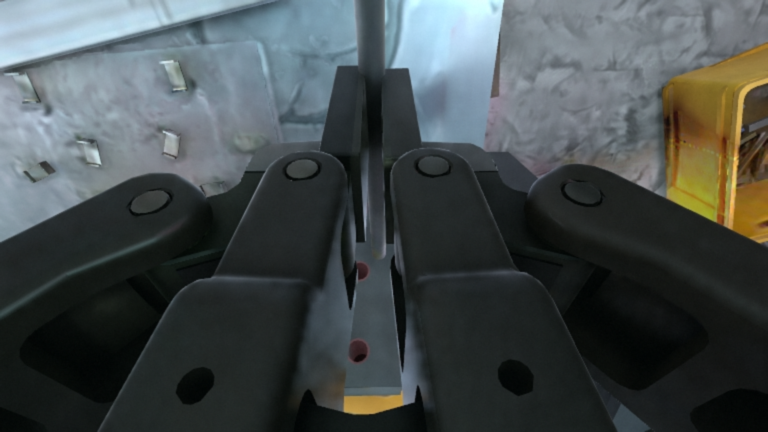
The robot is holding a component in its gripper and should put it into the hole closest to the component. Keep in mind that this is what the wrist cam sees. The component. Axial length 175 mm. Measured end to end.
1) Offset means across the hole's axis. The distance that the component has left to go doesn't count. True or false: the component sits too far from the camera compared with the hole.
True
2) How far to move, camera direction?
2.0 mm toward the camera.
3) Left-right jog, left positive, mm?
9.6 mm
